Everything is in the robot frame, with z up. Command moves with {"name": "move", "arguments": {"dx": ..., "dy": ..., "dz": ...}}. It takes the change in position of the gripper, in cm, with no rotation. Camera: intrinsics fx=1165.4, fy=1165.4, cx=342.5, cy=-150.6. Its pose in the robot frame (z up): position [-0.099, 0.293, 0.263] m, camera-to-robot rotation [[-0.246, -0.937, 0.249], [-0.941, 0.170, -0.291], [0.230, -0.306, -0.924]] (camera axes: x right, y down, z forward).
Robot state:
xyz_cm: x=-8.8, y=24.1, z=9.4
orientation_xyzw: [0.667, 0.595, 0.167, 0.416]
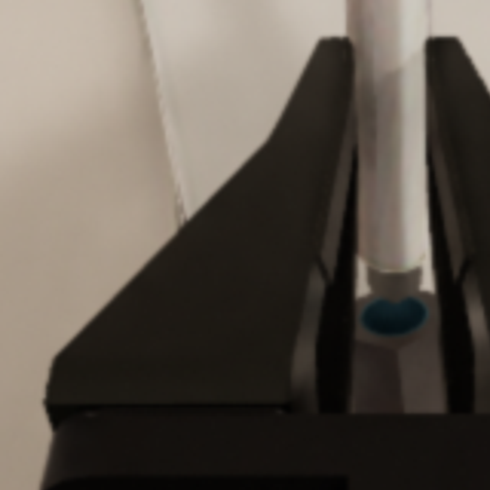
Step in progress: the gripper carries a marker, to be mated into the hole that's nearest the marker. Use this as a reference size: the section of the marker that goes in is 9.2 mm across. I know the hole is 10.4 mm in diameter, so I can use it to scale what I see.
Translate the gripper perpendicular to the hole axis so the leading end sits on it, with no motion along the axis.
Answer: {"name": "move", "arguments": {"dx": -0.1, "dy": 0.1, "dz": 0.2}}
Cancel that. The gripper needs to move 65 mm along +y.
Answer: {"name": "move", "arguments": {"dx": 0.0, "dy": 6.5, "dz": 0.0}}
